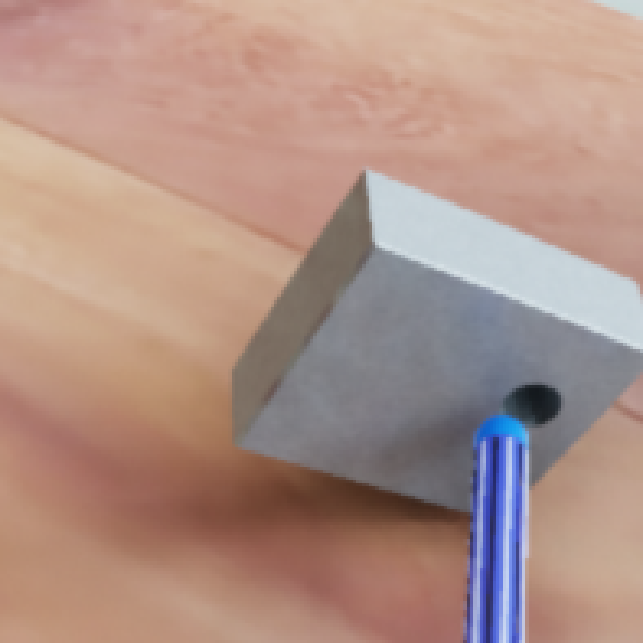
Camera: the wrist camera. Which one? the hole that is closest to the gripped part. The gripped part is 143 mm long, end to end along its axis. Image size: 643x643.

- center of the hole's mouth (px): [531, 406]
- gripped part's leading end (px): [501, 428]
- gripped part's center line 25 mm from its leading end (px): [496, 586]
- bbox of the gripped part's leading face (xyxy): [475, 409, 528, 446]
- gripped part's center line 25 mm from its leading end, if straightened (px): [533, 587]
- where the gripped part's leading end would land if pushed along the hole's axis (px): [497, 408]
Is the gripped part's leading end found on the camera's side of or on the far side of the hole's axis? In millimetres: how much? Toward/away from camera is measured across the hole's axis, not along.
camera's side, 0.9 mm
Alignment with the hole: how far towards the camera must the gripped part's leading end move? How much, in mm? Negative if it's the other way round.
-0.9
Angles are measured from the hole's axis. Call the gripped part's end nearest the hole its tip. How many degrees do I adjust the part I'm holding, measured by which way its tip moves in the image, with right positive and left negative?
-9.6°
